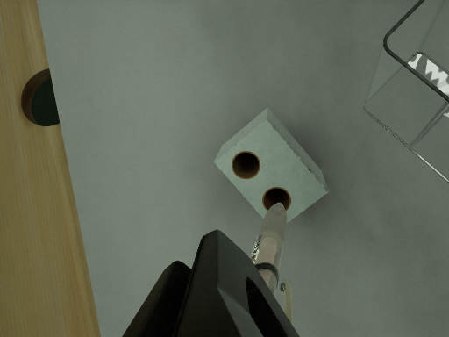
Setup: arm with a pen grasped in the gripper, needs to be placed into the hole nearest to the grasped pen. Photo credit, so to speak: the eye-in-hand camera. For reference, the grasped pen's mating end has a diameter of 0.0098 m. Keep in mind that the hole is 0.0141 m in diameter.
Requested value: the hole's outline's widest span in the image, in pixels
26
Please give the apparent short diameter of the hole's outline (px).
24
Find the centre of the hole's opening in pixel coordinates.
x=276, y=200
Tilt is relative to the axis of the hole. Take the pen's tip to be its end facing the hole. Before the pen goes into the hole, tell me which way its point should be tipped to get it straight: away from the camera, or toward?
Toward
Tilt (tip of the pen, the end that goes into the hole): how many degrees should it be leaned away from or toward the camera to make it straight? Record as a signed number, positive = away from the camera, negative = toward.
-4°
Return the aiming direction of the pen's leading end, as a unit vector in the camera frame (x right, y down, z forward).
[0.17, -0.18, 0.97]
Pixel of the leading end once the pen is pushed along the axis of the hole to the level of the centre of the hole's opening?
x=278, y=188
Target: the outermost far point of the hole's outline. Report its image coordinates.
x=276, y=212
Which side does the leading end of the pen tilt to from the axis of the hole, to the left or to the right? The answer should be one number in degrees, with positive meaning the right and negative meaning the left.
4
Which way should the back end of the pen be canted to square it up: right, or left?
It should be canted right.
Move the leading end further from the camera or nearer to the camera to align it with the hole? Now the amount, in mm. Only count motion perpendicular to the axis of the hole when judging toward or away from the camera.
7 mm further
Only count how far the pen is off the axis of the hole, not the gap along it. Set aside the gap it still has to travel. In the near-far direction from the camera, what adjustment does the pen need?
Move it farther from the camera.
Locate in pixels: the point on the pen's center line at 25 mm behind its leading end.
x=275, y=220
